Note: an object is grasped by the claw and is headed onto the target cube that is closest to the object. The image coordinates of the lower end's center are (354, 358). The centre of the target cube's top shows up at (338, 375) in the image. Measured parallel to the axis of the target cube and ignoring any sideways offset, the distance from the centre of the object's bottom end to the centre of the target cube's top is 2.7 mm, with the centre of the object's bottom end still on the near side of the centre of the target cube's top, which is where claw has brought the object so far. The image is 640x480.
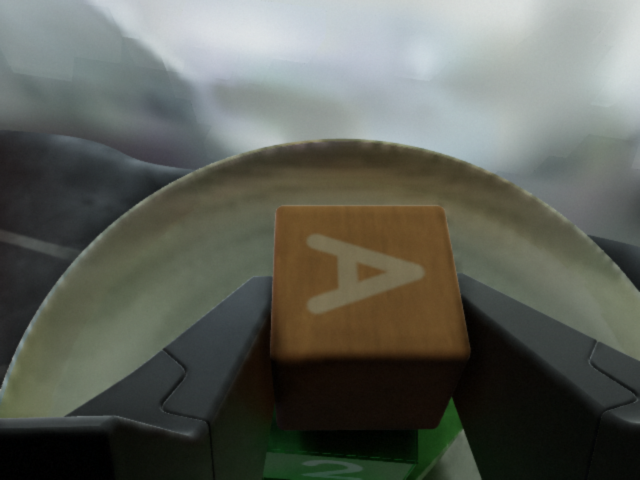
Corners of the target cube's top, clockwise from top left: (268, 297), (418, 308), (419, 465), (249, 451)
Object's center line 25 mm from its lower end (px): (363, 286)
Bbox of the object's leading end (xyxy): [276, 294, 439, 433]
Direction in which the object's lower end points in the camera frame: [-0.02, 0.61, 0.79]
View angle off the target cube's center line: 18.3°
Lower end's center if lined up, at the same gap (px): (339, 371)
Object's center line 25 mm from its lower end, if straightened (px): (363, 304)
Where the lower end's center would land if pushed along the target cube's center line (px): (353, 363)

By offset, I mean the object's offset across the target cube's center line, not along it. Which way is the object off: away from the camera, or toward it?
away

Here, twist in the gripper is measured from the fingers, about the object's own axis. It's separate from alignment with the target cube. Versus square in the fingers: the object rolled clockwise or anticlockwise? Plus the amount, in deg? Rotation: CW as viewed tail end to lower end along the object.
Clockwise, 0.9°

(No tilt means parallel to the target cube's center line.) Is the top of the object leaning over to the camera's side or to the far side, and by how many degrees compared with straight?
To the far side, 7.5 degrees.

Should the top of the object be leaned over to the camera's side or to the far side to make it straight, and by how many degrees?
To the camera's side, 7.5 degrees.

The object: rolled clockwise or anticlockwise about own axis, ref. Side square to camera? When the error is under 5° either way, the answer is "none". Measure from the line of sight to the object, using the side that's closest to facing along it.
Anticlockwise

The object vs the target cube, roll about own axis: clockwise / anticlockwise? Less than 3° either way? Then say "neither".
Anticlockwise

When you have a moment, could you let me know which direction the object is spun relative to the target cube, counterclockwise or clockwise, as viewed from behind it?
Counterclockwise
